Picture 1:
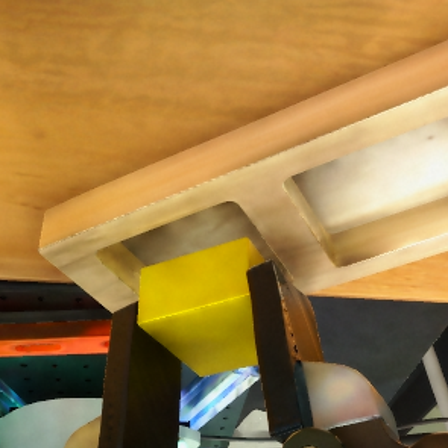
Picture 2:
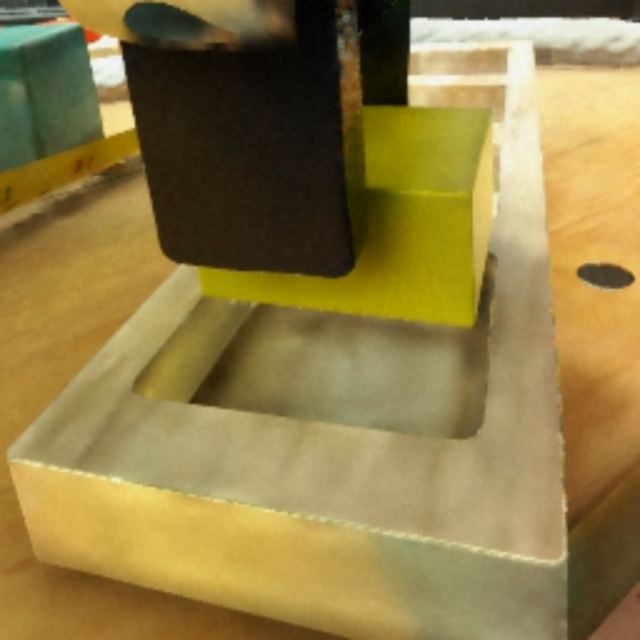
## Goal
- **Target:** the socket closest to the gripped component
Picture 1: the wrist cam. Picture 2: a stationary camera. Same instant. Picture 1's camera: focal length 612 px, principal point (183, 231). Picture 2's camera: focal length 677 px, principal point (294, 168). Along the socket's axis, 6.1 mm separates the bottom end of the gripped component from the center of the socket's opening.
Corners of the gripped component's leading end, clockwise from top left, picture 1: (139, 267), (247, 234), (296, 301), (200, 325)
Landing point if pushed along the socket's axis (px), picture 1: (220, 265)
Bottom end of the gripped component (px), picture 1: (221, 284)
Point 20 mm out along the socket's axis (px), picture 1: (199, 335)
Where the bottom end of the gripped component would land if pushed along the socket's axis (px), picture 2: (361, 293)
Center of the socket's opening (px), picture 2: (334, 314)
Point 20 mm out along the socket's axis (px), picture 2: (323, 167)
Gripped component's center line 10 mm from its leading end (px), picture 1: (222, 320)
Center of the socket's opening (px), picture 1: (197, 267)

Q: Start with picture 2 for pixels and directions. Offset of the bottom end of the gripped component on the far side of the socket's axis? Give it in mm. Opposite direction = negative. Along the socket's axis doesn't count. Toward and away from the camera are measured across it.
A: 4.7

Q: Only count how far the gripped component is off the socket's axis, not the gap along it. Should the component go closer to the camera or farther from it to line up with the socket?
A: Closer

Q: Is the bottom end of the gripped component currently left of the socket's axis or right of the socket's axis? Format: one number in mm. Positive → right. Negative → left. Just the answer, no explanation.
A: 3.6

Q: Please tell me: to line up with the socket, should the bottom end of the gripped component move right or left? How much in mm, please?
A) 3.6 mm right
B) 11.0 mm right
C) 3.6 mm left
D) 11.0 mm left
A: C
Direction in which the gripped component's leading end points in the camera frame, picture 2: [0.09, 0.92, 0.37]

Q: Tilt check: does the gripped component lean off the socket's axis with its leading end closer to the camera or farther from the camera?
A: Farther
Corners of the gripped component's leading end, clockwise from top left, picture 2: (279, 200), (493, 213), (476, 331), (200, 298)
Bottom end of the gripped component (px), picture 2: (358, 252)
